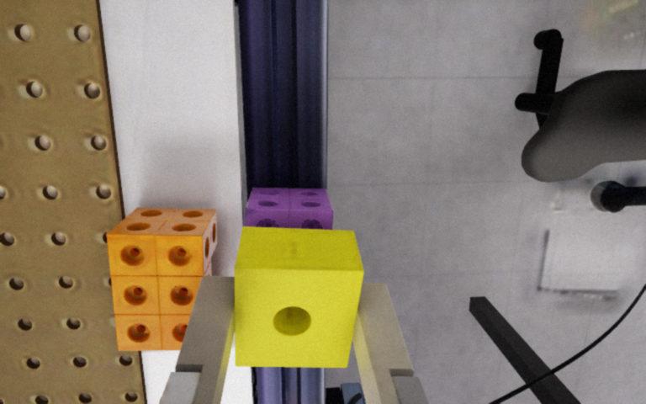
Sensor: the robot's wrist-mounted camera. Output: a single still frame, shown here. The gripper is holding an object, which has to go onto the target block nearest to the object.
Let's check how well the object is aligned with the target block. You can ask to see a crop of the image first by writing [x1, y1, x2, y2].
[150, 174, 380, 404]
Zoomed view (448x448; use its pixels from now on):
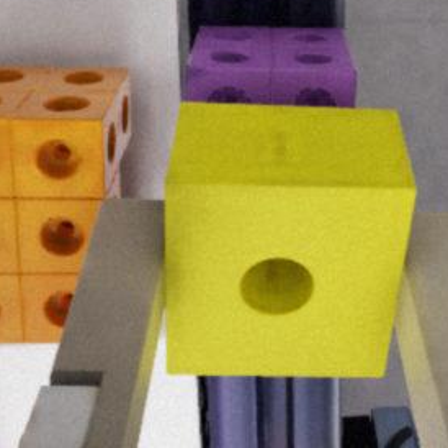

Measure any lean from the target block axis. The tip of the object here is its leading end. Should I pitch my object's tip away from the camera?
Yes.

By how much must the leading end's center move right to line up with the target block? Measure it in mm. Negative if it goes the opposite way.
-3

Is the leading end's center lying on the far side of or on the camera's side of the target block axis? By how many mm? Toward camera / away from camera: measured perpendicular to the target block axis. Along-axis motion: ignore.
0 mm

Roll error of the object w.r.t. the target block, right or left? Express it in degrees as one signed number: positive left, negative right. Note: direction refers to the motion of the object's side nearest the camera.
-2

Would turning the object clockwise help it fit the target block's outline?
No.

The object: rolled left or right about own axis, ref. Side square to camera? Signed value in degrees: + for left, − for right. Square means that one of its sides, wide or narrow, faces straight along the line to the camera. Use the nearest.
-4
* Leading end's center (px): (283, 198)
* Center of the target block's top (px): (270, 182)
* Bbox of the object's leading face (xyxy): [179, 100, 397, 283]
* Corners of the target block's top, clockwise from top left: (184, 67), (358, 69), (347, 287), (187, 289)
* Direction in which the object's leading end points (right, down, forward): [-0.07, -0.46, 0.88]
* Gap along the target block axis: 9 mm
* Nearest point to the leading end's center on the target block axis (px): (270, 198)
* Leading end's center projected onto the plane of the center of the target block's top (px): (282, 182)
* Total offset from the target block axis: 3 mm
